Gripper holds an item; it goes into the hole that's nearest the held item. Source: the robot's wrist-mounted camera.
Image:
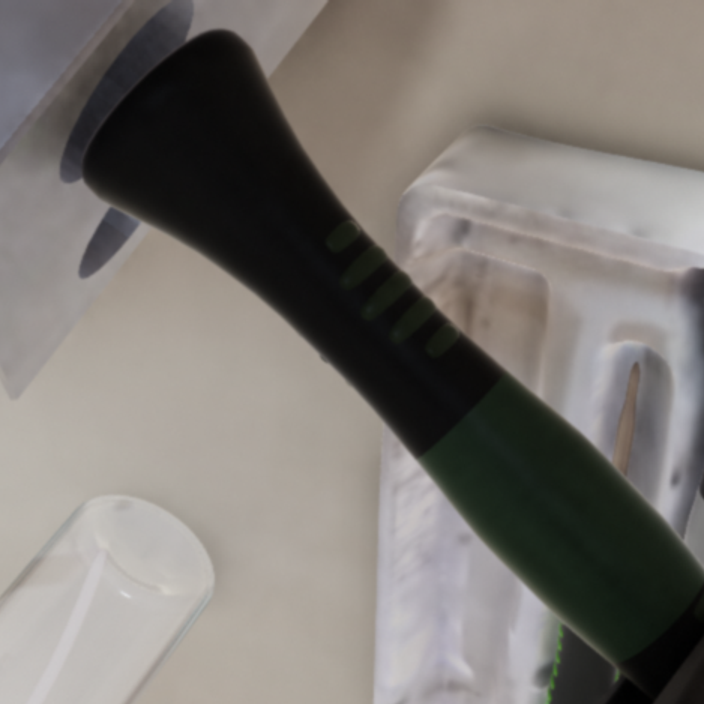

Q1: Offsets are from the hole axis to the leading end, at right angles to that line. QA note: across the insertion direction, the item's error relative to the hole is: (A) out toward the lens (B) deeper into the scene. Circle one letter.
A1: A
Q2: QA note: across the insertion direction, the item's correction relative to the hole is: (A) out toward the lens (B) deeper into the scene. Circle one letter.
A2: B
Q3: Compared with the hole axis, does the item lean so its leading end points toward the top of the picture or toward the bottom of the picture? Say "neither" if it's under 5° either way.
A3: up
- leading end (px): x=144, y=92
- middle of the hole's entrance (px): x=128, y=91
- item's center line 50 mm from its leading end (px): x=560, y=515
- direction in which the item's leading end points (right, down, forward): [-0.69, -0.70, -0.20]
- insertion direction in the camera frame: [-0.79, -0.57, -0.21]
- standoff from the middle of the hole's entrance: 2.4 mm
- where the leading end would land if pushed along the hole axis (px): x=120, y=74
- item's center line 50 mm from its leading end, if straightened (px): x=619, y=447
